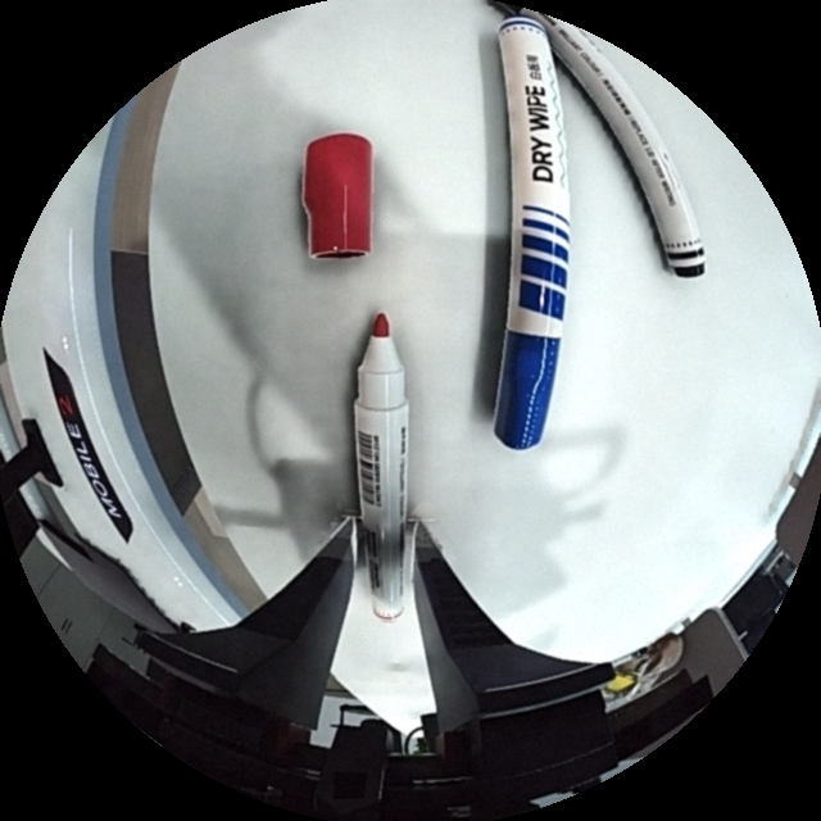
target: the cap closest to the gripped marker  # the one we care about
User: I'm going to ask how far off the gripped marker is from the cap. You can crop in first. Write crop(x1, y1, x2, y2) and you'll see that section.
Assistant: crop(230, 210, 490, 470)
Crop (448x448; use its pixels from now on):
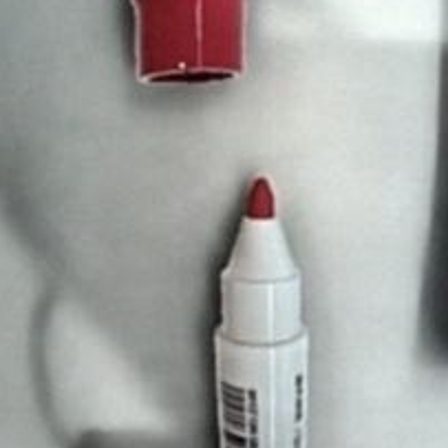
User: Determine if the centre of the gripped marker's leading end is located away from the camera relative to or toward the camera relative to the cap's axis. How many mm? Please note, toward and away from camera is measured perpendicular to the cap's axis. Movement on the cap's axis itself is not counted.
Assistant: Can't tell exactly from this view: somewhere between 4 mm toward and 6 mm away. A closer look or another angle would help.
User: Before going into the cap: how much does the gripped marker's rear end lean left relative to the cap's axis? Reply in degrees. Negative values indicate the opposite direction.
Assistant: 1.8
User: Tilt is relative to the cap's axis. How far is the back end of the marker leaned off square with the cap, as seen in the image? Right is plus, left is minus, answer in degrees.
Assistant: -1.8°
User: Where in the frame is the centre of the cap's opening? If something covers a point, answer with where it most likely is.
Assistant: [190, 77]
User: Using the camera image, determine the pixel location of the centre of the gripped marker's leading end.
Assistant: [261, 177]
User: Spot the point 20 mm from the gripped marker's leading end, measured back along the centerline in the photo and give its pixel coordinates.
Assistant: [261, 307]
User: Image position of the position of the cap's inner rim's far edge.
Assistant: [193, 82]
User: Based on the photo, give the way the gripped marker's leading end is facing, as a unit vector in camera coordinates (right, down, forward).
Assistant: [0.03, -0.93, -0.37]
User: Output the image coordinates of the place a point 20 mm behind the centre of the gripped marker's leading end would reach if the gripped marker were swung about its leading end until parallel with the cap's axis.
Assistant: [264, 306]
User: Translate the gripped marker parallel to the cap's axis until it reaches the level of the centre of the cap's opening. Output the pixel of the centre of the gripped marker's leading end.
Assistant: [260, 75]
